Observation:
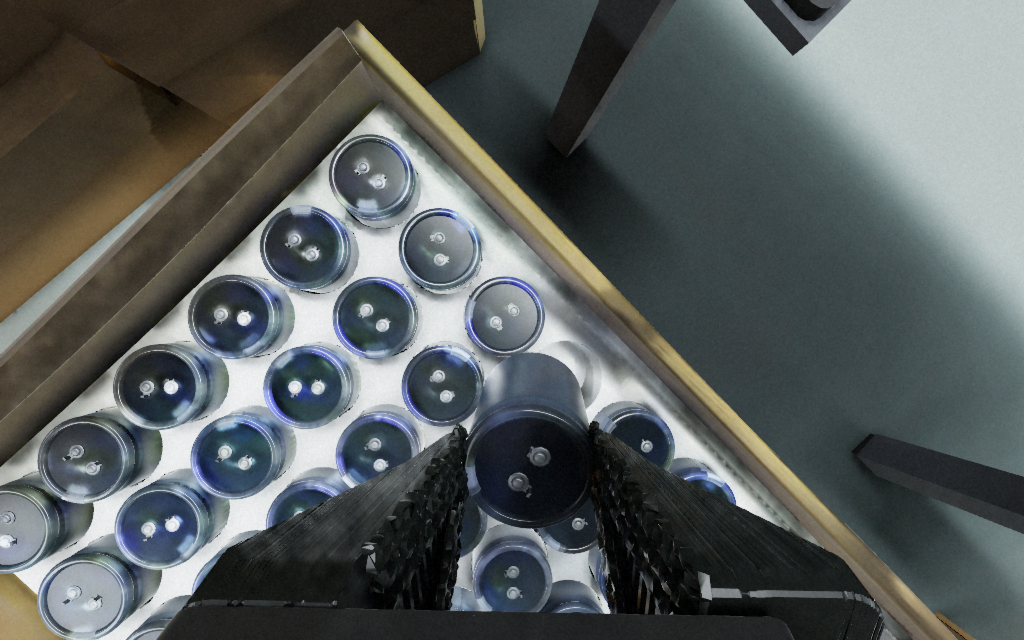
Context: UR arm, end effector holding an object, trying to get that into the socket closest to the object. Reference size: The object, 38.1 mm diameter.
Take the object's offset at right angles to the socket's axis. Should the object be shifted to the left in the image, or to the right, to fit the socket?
It should be shifted to the right.
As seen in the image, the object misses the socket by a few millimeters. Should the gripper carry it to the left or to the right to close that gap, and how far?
To the right, 25.4 mm
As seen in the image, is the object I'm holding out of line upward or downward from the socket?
upward
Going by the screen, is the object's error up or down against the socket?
The error is up on the screen.
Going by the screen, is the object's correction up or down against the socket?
The correction is down on the screen.
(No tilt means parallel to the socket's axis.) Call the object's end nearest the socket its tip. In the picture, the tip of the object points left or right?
right
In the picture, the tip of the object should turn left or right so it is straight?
left
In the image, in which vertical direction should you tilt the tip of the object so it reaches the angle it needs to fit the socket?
Down
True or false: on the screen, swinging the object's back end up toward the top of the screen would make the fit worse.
False
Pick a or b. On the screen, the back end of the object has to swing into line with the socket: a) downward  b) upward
b
